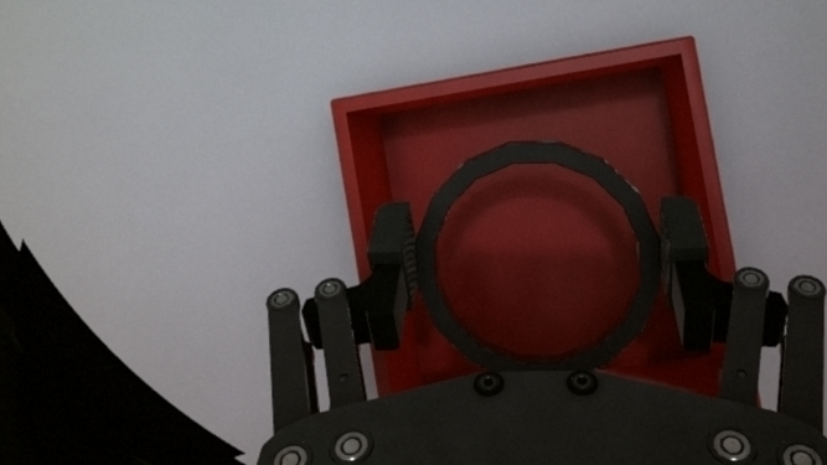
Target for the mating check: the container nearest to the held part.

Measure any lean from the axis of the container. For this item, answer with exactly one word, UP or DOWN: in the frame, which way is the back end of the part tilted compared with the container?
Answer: DOWN
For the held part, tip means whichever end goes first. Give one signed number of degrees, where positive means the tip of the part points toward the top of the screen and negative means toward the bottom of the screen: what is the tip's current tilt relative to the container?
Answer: 6
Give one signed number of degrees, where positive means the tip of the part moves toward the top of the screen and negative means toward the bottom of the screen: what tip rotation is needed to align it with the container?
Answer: -6
